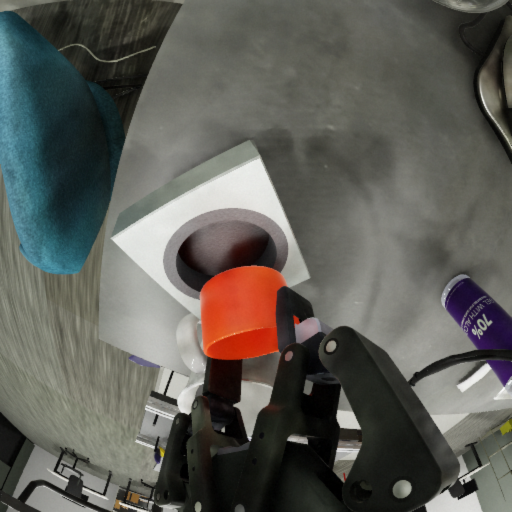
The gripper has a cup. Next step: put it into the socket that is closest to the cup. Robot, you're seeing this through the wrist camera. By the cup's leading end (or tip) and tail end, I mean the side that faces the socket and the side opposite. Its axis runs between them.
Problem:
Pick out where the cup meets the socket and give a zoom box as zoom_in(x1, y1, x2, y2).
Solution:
zoom_in(100, 200, 300, 400)
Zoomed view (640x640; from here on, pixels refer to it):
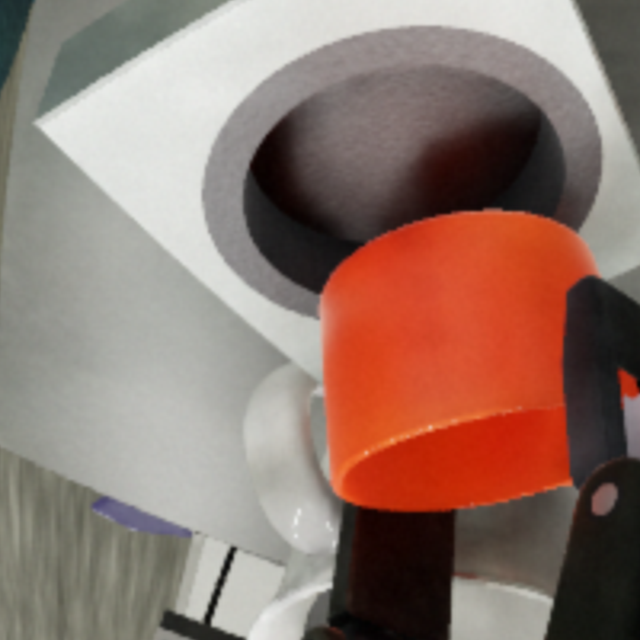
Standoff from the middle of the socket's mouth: 5.4 mm
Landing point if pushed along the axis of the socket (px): (451, 262)
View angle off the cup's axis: 61°
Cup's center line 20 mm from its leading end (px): (477, 383)
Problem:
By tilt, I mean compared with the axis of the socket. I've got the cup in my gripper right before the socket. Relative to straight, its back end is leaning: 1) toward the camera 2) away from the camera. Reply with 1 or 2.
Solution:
2
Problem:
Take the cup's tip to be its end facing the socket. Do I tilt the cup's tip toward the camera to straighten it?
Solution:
No.
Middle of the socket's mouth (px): (407, 201)
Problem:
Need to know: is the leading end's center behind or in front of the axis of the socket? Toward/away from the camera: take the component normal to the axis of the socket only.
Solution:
Behind
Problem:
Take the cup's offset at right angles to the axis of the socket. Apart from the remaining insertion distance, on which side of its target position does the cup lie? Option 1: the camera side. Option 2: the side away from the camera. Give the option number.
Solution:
2
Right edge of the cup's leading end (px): (587, 256)
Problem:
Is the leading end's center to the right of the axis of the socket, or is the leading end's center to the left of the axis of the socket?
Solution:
Right
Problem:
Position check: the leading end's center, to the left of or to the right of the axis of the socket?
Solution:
Right
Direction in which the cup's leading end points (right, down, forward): [-0.20, -0.79, 0.58]
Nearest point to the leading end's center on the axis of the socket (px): (411, 223)
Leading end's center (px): (456, 283)
